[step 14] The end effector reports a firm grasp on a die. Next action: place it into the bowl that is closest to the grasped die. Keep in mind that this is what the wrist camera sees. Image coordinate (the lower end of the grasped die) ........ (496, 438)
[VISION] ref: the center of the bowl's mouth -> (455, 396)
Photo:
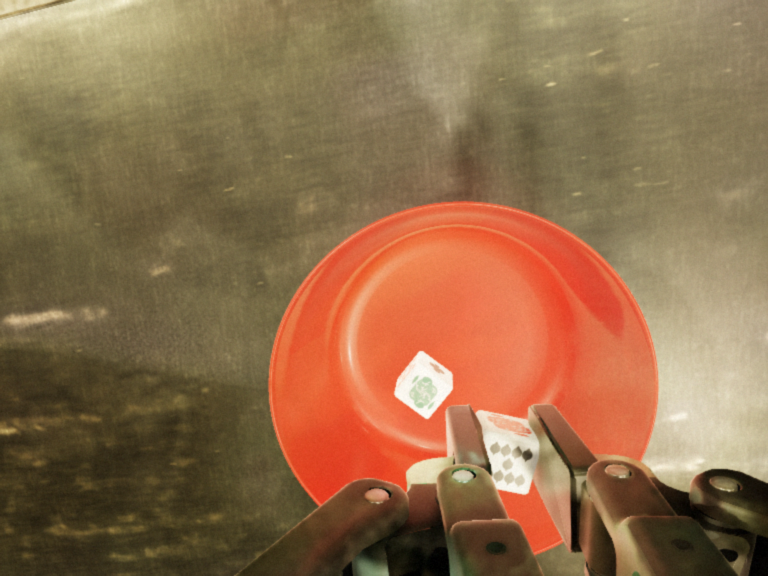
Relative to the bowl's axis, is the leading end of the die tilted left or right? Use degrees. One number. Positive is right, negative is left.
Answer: -6

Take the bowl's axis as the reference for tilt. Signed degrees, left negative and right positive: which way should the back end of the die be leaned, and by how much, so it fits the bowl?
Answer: -6°

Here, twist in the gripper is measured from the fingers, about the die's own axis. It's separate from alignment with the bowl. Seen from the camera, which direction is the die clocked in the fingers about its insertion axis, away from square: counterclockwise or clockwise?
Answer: clockwise

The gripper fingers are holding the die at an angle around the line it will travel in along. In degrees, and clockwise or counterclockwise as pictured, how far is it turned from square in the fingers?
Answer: 14 degrees, clockwise

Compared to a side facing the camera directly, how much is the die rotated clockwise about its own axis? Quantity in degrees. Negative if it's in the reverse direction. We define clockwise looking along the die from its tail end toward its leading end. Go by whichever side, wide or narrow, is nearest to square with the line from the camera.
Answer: 35

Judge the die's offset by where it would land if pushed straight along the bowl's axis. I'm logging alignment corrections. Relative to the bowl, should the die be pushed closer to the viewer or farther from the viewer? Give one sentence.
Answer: It should be pushed closer to the viewer.

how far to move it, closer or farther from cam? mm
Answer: closer, 9.9 mm

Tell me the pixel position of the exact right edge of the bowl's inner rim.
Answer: (655, 382)

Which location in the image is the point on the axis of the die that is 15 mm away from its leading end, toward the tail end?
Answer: (506, 462)

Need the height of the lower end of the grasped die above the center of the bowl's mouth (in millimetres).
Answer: 9.4 mm

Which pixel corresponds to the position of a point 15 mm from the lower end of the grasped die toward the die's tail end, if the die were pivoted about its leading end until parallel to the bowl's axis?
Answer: (500, 464)

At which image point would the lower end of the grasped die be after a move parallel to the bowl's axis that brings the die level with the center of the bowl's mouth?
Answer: (493, 424)
